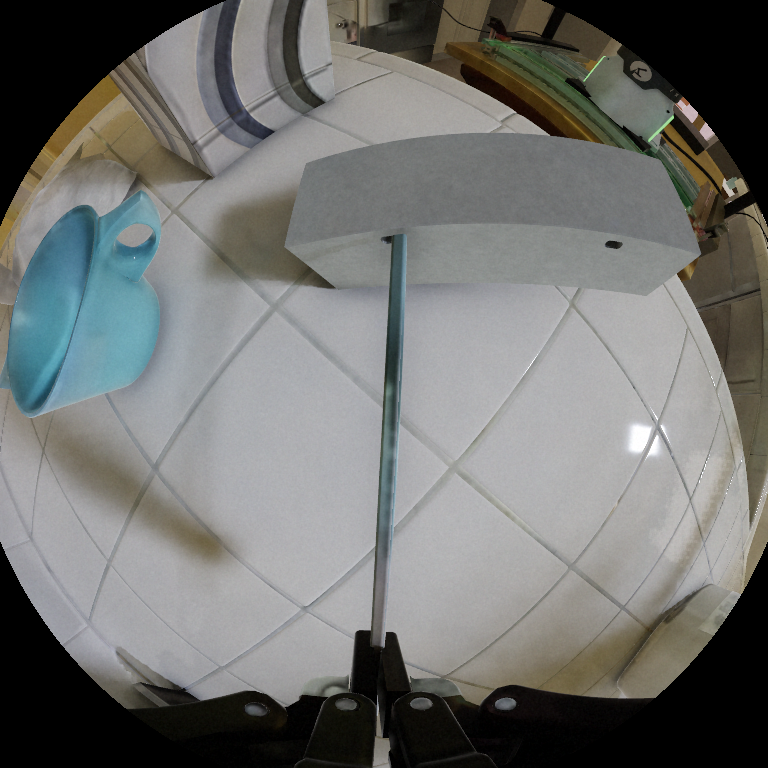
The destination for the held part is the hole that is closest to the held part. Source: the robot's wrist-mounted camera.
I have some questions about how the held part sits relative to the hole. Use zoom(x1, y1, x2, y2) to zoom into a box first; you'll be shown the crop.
zoom(340, 200, 460, 320)
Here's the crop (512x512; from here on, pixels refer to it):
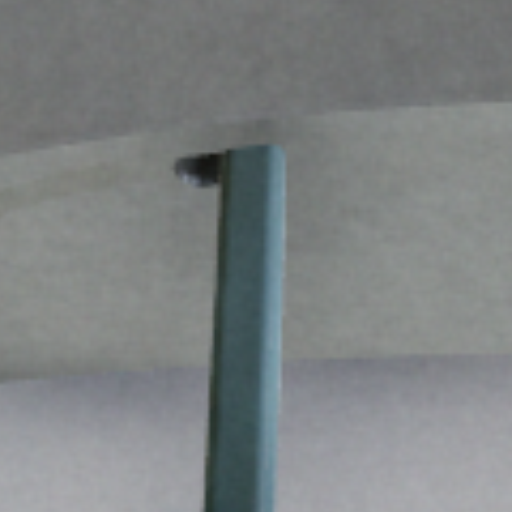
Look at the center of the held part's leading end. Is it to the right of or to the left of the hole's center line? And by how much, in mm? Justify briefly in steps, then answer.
Leading end at [253, 157], hole at [216, 169]
Gap along the axis ≈ 2.0 mm
Pushed straight in, it lands at [254, 134]
Its miss has a component of 36.3 px right
Scale that way ≈ 14.05 px/mm
Offset = 36.3 / 14.05 = 2.6 mm
So: 2.6 mm right
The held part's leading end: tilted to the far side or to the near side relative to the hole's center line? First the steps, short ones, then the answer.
Leading end at [253, 157]
20 mm back along its center line: [243, 412]
If it were straight, that would be at [240, 419]
The difference has a component of 6.2 px to the near side
At about 5.58 px/mm, that's 6.2 / 5.58 = 1.1 mm
Its tail end leans asin(1.1 / 20) = 3° that way, so its leading end points to the far side
So: far side
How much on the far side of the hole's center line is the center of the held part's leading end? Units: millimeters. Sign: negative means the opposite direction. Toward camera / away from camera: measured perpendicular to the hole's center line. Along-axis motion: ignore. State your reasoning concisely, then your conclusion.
Leading end at [253, 157], hole at [216, 169]
Gap along the axis ≈ 2.0 mm
Pushed straight in, it lands at [254, 134]
Its miss has a component of 37.3 px to the near side
Scale that way ≈ 7.36 px/mm
Offset = 37.3 / 7.36 = 5.1 mm
So: -5.1
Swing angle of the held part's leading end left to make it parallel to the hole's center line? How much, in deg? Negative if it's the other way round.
0
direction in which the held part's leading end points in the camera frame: [0.05, -0.99, 0.12]
